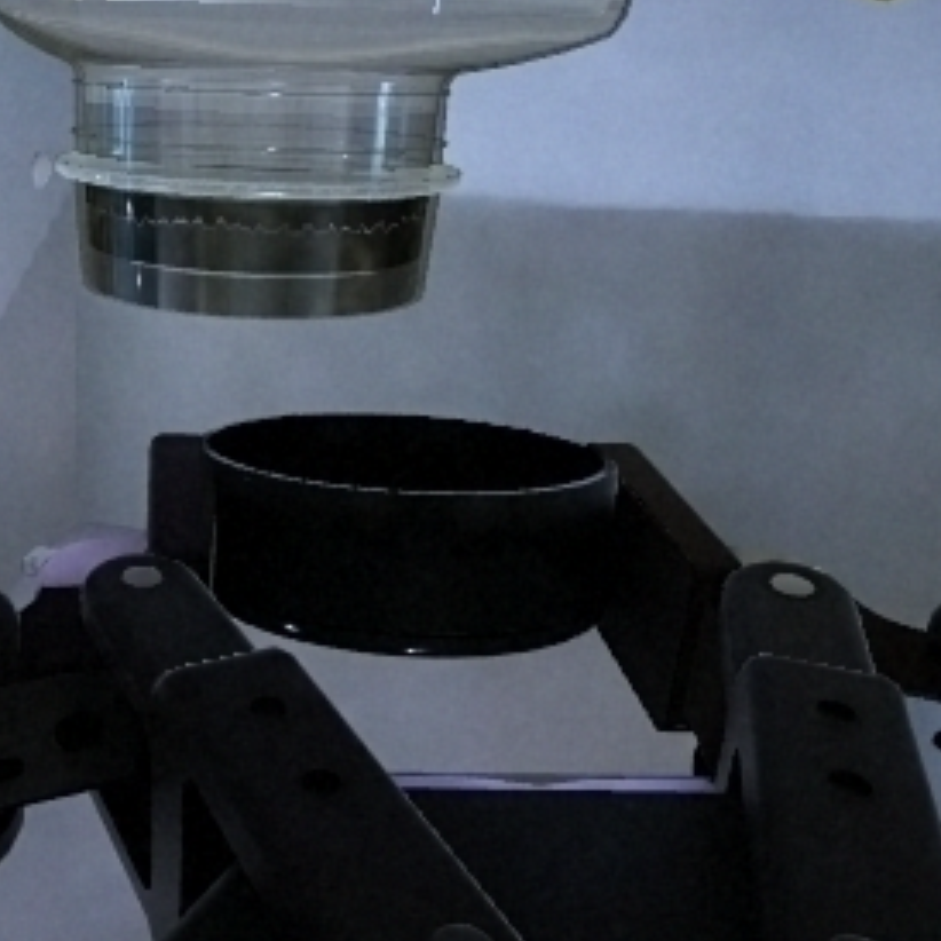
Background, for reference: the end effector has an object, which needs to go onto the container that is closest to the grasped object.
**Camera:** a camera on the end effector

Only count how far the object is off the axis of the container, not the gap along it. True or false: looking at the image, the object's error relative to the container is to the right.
True
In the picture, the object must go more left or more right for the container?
More left
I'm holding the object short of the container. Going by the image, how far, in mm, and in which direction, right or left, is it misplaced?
21.7 mm, right
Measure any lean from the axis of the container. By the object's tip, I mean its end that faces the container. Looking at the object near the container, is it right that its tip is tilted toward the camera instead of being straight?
No
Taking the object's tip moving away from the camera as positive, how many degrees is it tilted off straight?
7°
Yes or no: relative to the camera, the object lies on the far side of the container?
No
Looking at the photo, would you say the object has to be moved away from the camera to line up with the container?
Yes
